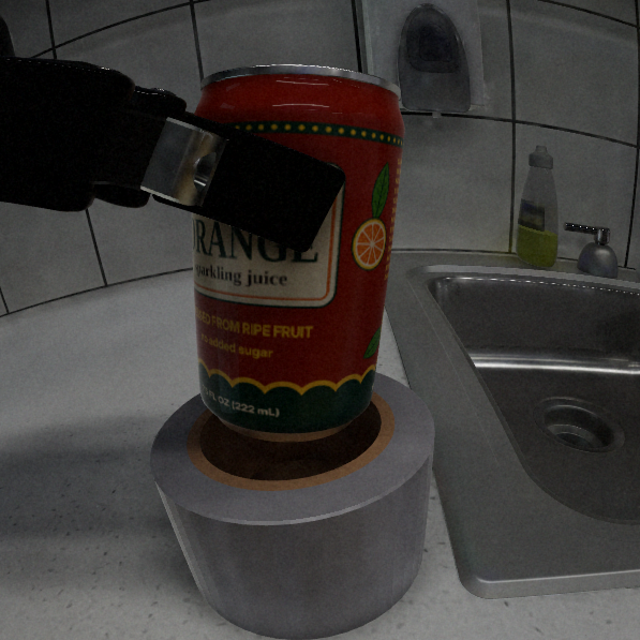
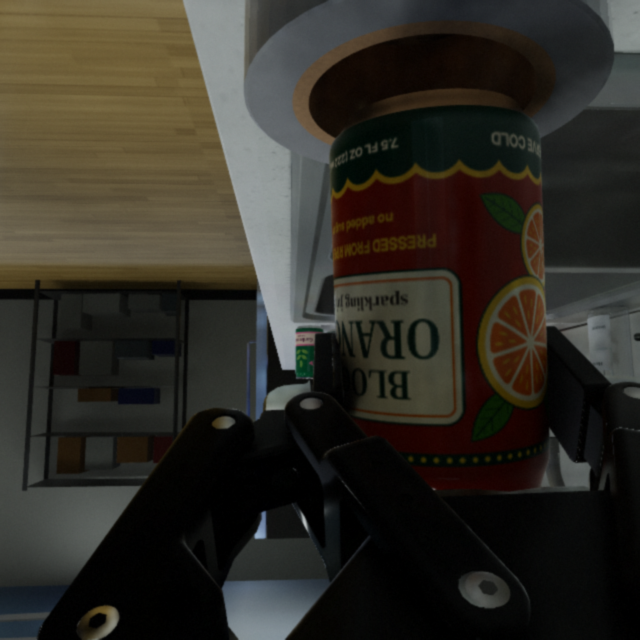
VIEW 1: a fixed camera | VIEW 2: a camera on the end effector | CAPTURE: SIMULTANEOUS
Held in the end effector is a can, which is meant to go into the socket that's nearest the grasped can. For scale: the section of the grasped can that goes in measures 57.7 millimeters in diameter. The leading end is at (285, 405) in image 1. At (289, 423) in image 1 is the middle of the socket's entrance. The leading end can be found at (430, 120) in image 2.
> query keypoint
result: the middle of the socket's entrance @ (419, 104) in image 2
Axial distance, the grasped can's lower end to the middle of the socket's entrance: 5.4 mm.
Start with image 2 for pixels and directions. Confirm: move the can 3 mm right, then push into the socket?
No. That move goes the wrong way. Tilt the can's back end 8.5° to the near side, pivoting on its leading end. Move the can 3 mm left. Then guide it straight in.
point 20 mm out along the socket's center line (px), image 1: (281, 371)
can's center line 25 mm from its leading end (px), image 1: (287, 337)
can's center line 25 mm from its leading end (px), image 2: (432, 209)
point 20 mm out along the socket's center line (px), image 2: (421, 171)
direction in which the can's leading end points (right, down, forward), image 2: [-0.04, -1.00, -0.01]
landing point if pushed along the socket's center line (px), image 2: (429, 102)
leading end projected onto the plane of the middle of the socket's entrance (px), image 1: (287, 418)
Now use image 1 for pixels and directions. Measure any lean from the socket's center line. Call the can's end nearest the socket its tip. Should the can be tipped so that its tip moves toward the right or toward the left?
Its tip should move toward the right.
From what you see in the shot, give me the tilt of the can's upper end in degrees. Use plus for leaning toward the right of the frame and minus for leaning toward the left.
8.5°
